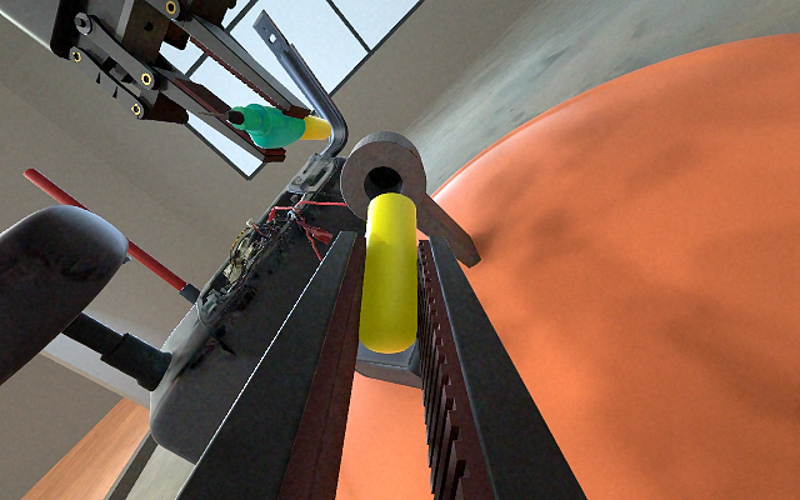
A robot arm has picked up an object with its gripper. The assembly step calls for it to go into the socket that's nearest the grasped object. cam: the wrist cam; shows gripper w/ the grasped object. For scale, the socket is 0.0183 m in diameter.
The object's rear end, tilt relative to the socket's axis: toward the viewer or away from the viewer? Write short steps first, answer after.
Leading end at [392, 210]
30 mm back along its center line: [389, 283]
If it were straight, that would be at [390, 250]
The difference has a component of 37.0 px away from the viewer
At about 3.1 px/mm, that's 37.0 / 3.1 = 11.9 mm
Its rear end leans asin(11.9 / 30) = 23° that way, so its leading end points toward the viewer
Final answer: away
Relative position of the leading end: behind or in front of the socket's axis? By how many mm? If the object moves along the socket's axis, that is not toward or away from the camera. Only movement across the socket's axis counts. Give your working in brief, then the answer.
Leading end at [392, 210], socket at [383, 186]
Gap along the axis ≈ 41.7 mm
Pushed straight in, it lands at [393, 177]
Its miss has a component of 9.5 px toward the viewer
Scale that way ≈ 2.12 px/mm
Offset = 9.5 / 2.12 = 4.5 mm
Final answer: in front, 4.5 mm
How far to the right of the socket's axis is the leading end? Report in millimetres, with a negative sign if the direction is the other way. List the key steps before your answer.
Leading end at [392, 210], socket at [383, 186]
Gap along the axis ≈ 41.7 mm
Pushed straight in, it lands at [393, 177]
Its miss has a component of 9.4 px to the right
Scale that way ≈ 2.16 px/mm
Offset = 9.4 / 2.16 = 4.4 mm
Final answer: +4.4
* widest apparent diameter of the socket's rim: 39 px
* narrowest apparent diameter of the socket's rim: 38 px
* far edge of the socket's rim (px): [382, 204]
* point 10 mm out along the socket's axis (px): [382, 192]
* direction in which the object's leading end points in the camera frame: [0.01, -0.78, 0.62]
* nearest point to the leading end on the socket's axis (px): [378, 220]
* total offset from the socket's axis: 6.2 mm
